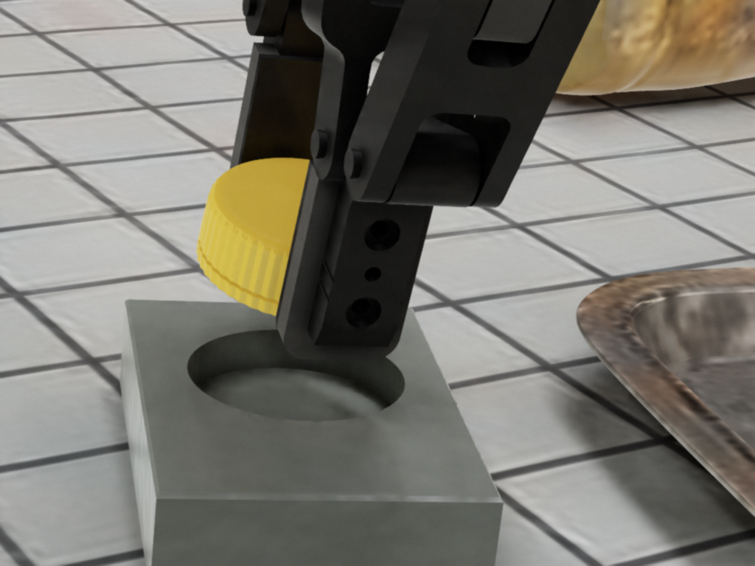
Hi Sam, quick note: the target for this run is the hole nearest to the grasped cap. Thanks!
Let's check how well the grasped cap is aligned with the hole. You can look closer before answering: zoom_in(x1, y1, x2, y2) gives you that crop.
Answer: zoom_in(100, 120, 490, 510)
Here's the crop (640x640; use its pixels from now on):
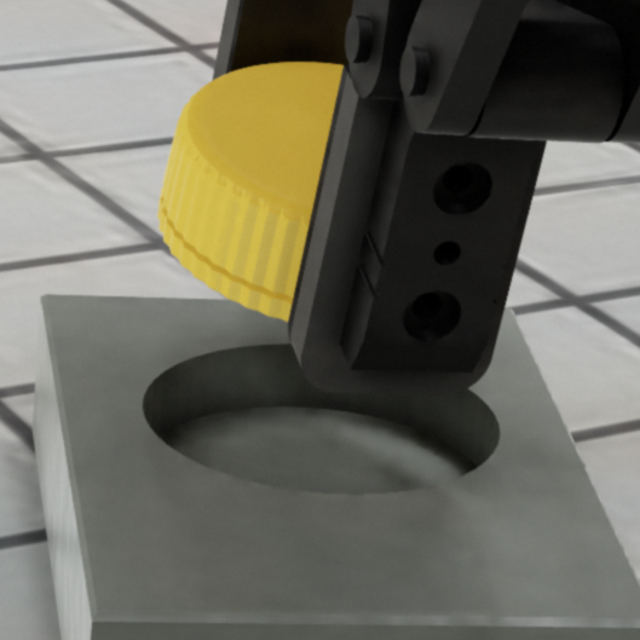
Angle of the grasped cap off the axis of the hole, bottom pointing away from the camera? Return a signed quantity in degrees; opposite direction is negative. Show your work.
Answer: Bottom at [326, 240]
10 mm back along its center line: [342, 166]
If it were straight, that would be at [334, 160]
The difference has a component of 4.7 px toward the camera
At about 2.99 px/mm, that's 4.7 / 2.99 = 1.6 mm
Its back end leans asin(1.6 / 10) = 9° that way, so its bottom points away from the camera
Answer: 9
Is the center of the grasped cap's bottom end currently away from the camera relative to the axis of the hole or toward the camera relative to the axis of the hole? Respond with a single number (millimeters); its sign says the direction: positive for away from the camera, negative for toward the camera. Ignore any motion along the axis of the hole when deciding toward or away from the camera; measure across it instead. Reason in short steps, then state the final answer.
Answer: Bottom at [326, 240], hole at [321, 415]
Gap along the axis ≈ 19.1 mm
Pushed straight in, it lands at [312, 391]
Its miss has a component of 23.6 px away from the camera
Scale that way ≈ 3.48 px/mm
Offset = 23.6 / 3.48 = 6.8 mm
Answer: 6.8
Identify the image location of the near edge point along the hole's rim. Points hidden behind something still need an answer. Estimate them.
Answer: [314, 492]
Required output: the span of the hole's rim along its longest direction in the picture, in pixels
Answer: 358 px
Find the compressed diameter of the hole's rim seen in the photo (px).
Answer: 147 px
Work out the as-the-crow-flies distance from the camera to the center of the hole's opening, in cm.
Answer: 40.9 cm
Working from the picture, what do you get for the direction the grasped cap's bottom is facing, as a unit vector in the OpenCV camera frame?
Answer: [-0.20, 0.84, 0.50]
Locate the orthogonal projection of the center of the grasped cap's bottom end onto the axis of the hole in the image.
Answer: [336, 263]
